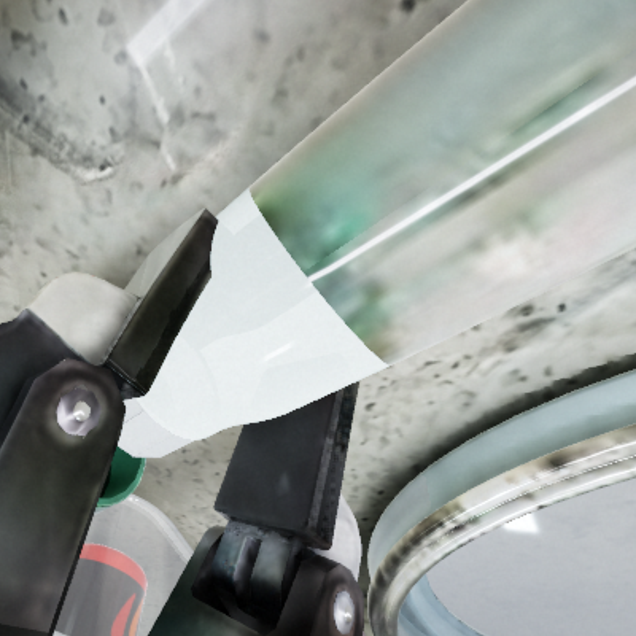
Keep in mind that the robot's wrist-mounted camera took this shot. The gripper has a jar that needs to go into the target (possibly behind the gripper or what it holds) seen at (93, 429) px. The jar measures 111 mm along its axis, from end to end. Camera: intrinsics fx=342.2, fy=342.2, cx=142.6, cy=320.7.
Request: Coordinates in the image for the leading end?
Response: (133, 392)
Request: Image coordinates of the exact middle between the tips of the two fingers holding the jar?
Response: (252, 307)
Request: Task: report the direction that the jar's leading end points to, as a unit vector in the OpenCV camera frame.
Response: [-0.66, 0.55, 0.52]
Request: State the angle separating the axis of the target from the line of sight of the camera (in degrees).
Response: 44°
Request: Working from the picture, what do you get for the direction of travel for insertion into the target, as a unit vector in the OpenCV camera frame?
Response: [-0.66, 0.57, 0.49]
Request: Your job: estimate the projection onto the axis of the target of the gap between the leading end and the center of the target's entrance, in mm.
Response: 16.9 mm
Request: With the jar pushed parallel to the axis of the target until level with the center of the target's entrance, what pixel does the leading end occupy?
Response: (97, 418)
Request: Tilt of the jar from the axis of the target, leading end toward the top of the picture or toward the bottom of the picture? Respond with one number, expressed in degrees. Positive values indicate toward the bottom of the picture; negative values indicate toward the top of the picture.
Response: -1
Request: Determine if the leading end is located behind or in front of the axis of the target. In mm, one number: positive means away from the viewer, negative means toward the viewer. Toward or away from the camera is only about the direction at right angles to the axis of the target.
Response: 3.7
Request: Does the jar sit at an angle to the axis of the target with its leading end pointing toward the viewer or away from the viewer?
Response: Away
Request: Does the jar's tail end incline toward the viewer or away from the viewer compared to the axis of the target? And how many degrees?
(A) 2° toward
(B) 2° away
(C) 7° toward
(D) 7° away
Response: A
